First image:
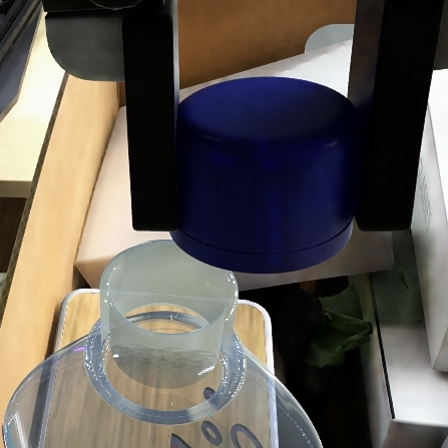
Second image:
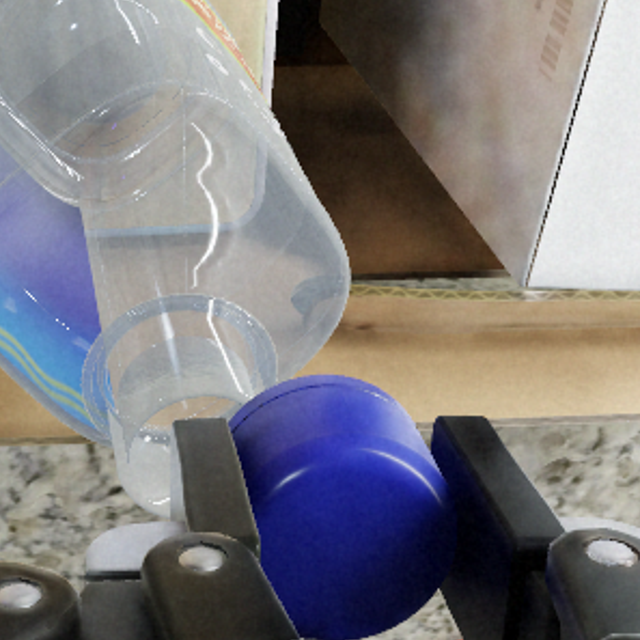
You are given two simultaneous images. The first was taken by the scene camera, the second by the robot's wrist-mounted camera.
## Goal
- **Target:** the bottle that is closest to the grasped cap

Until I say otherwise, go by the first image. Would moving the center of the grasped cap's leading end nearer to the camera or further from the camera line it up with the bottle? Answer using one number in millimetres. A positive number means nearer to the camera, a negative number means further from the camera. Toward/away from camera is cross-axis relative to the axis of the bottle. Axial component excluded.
6.4
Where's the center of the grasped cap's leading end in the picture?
[256, 223]
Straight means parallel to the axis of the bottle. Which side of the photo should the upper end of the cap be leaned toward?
The right.
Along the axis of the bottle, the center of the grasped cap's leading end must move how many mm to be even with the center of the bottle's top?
12.5 mm
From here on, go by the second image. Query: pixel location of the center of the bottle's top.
[199, 456]
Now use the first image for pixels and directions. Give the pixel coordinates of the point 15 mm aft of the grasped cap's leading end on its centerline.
[260, 146]
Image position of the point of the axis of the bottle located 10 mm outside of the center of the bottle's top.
[170, 249]
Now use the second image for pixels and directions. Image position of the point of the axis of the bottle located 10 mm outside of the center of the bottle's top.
[210, 498]
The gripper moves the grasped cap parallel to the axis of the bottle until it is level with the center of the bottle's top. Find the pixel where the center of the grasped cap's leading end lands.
[297, 422]
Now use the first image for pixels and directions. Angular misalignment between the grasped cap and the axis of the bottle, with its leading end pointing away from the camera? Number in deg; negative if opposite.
-11
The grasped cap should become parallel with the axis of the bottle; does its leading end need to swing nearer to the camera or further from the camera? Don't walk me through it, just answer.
further
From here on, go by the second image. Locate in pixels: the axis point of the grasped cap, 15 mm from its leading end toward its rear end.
[335, 525]
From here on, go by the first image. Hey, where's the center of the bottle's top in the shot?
[167, 287]
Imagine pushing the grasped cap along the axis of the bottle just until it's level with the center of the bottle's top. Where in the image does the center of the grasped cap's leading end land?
[248, 272]
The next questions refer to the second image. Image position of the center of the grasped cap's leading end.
[316, 473]
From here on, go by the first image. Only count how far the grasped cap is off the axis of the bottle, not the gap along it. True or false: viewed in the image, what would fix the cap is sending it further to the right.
False
